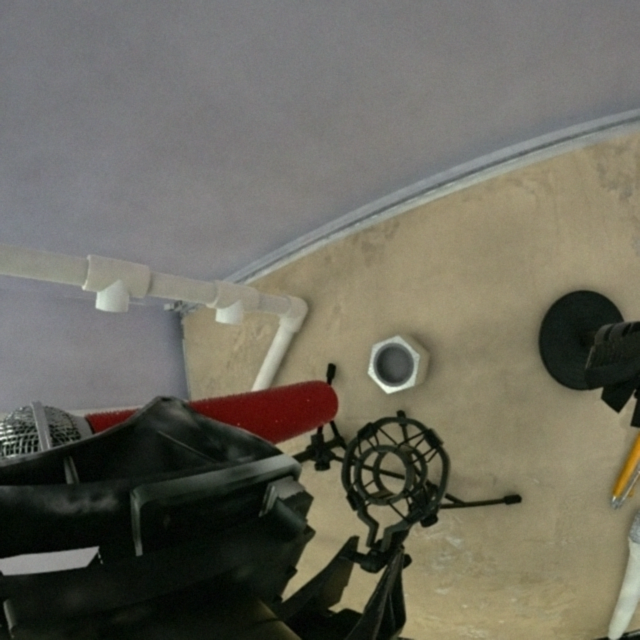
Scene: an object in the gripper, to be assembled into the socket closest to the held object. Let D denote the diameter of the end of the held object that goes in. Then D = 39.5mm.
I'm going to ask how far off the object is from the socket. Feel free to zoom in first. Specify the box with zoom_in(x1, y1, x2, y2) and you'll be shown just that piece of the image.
zoom_in(160, 270, 420, 530)
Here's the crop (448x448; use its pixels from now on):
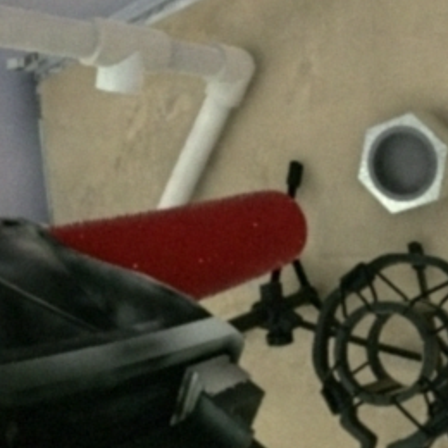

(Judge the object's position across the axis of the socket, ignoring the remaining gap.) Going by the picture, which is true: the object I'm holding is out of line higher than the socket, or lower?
lower

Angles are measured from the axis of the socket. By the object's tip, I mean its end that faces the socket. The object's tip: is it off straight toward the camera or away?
Away, by 3.4°.

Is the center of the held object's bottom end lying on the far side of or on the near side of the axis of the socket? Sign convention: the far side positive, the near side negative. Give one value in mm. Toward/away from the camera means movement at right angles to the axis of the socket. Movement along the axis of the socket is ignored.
+13.8

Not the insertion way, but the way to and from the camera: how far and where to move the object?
13.8 mm closer to the camera

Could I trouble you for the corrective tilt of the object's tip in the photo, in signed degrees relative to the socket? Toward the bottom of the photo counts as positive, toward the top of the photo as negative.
+1.6°

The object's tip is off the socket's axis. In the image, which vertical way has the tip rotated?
Up
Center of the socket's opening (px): (401, 163)
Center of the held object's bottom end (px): (274, 227)
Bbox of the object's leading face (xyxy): [243, 189, 308, 265]
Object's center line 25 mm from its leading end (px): (244, 236)
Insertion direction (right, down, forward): [0.59, 0.06, 0.80]
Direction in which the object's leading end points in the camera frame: [0.54, 0.05, 0.84]

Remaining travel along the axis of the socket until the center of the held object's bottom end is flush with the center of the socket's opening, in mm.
Hard to tell at this size: roughly 105 to 143 mm. A closer look would help.
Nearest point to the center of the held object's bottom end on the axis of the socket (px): (289, 181)
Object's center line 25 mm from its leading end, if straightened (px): (241, 235)
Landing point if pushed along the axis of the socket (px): (390, 196)
